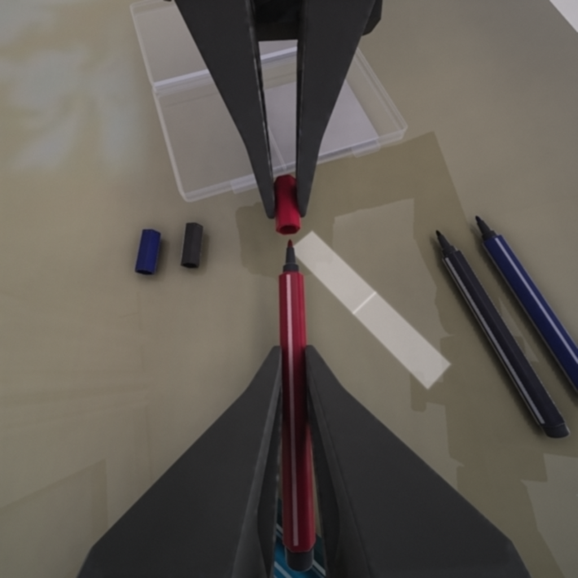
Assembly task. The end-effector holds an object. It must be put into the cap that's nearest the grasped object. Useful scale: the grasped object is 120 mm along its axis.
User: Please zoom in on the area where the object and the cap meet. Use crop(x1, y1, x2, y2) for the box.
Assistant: crop(220, 190, 330, 300)
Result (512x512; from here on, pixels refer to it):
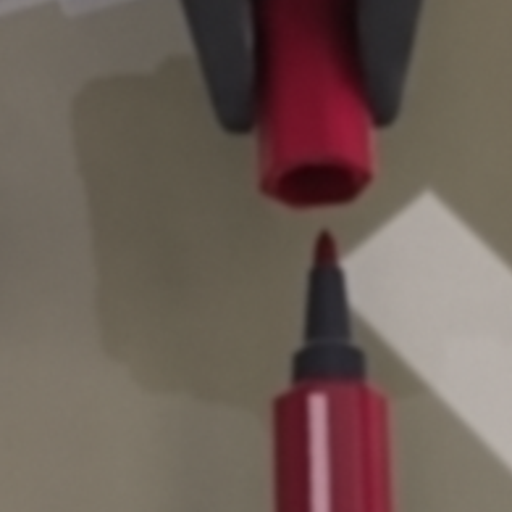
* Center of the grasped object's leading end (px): (324, 228)
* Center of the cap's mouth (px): (316, 184)
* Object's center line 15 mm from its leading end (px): (329, 371)
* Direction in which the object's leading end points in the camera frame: [-0.03, -0.96, 0.27]
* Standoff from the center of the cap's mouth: 4 mm
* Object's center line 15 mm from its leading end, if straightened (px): (332, 371)
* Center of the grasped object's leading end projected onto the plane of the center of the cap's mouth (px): (322, 192)
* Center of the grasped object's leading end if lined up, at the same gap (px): (318, 221)

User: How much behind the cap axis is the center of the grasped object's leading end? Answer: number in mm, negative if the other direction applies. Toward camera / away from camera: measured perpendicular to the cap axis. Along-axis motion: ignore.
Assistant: 2

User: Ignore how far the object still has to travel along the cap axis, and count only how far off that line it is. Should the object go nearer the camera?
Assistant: Yes

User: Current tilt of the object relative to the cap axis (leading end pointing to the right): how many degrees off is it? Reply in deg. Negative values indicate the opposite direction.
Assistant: 1

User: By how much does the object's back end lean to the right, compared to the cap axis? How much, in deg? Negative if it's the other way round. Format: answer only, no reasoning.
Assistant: -1
